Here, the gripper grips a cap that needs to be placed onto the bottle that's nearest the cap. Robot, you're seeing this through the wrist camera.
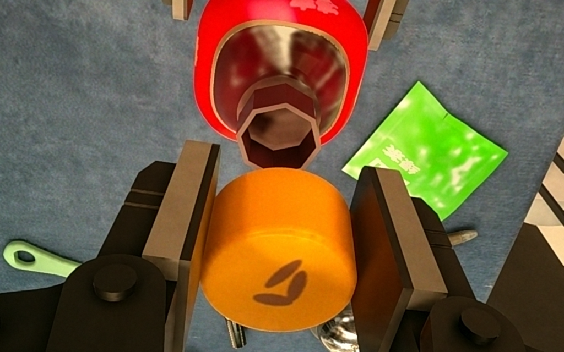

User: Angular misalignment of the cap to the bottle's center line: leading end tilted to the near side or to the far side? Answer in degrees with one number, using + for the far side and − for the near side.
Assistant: -5

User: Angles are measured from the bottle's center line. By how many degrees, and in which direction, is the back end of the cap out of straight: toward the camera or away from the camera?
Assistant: 5°, away from the camera

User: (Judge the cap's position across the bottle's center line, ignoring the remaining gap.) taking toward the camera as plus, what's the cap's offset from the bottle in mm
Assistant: +4.0 mm

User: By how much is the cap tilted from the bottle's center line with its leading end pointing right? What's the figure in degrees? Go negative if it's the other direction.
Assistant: +1
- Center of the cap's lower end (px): (279, 222)
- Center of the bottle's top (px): (279, 142)
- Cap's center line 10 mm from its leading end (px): (279, 256)
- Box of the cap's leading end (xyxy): [209, 166, 350, 270]
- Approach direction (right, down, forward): [0.00, -0.54, 0.84]
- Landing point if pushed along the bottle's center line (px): (279, 129)
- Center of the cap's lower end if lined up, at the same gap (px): (278, 237)
